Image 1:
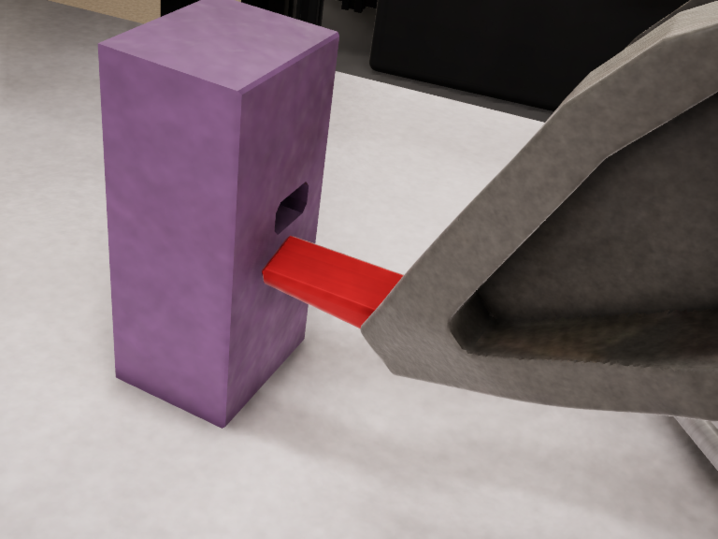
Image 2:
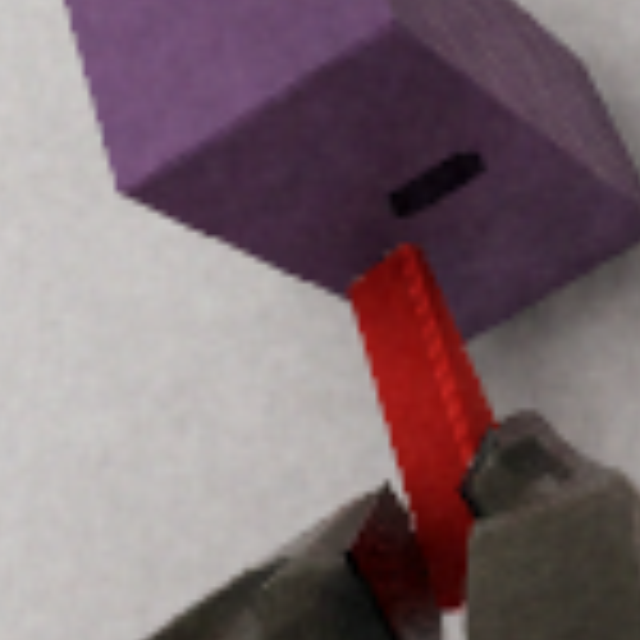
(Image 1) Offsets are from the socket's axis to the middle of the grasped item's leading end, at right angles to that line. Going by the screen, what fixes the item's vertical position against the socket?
Bring it higher
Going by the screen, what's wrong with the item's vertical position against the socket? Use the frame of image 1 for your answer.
It's low
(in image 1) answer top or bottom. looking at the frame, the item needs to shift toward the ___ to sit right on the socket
top
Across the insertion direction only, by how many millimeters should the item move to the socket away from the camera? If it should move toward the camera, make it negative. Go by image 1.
+7 mm
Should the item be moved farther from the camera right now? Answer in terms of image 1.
Yes
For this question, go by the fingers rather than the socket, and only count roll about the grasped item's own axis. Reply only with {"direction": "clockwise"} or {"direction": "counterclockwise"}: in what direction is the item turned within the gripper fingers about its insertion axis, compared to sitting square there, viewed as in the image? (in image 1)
{"direction": "counterclockwise"}
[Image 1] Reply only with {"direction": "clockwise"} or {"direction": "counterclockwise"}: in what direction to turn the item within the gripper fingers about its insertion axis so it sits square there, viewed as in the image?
{"direction": "clockwise"}
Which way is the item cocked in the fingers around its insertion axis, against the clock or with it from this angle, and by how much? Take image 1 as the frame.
Against the clock, 24°
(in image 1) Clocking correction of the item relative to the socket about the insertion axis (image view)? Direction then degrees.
CW 17 deg
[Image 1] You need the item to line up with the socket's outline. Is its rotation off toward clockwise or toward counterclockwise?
It's off toward counterclockwise.
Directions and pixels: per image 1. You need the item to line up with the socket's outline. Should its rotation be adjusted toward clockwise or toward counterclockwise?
It should be adjusted toward clockwise.
